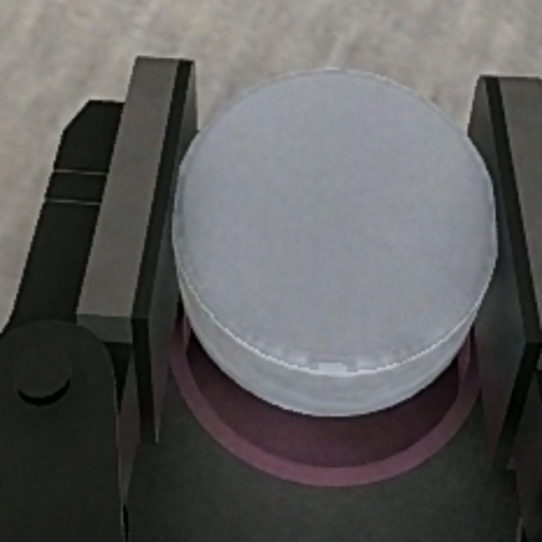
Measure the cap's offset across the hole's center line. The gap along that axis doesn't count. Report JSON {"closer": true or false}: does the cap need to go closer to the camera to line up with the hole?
{"closer": false}

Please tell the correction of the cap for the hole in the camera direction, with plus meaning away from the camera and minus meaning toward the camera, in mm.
+0.6 mm

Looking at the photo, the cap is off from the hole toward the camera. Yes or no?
Yes

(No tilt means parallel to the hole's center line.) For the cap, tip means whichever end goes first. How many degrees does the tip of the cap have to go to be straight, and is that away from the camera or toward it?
10.2°, toward the camera

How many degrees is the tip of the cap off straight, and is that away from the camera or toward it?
10.2°, away from the camera

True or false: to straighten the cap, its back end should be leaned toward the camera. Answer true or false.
false
